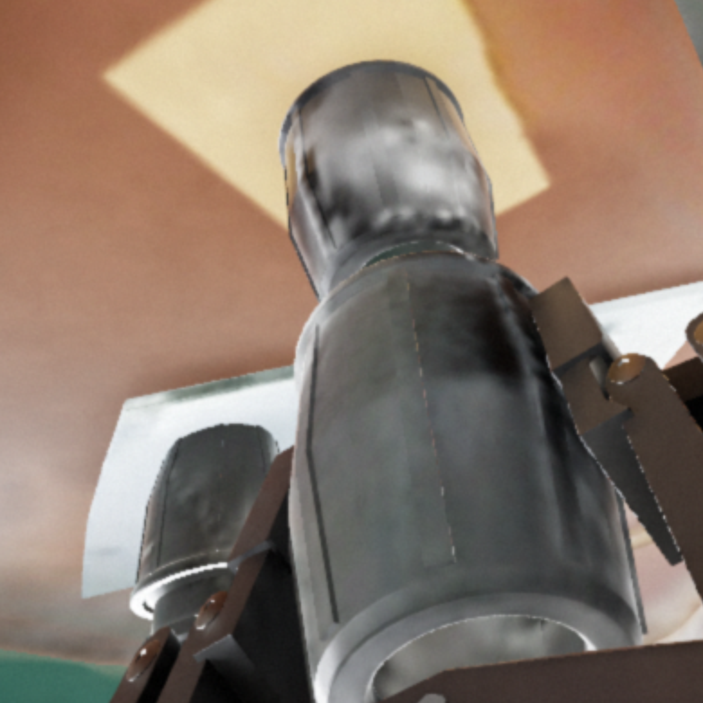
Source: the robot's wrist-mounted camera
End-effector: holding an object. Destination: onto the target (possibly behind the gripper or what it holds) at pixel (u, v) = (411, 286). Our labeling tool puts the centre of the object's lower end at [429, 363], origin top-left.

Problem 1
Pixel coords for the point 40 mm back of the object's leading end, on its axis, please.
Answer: [473, 625]
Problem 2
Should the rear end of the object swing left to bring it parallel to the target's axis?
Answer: no
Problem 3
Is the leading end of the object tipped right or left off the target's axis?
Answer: right
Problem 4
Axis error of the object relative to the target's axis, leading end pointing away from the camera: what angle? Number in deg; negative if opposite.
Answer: 18
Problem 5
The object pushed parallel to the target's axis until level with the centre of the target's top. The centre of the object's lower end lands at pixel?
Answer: [412, 299]
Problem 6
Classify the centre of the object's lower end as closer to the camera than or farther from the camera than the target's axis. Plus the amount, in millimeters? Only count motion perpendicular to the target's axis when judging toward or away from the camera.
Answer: farther, 4.2 mm
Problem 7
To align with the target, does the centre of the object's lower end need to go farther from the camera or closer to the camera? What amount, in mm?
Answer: closer, 4.2 mm
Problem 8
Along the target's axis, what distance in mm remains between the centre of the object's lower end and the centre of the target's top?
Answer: 13.5 mm
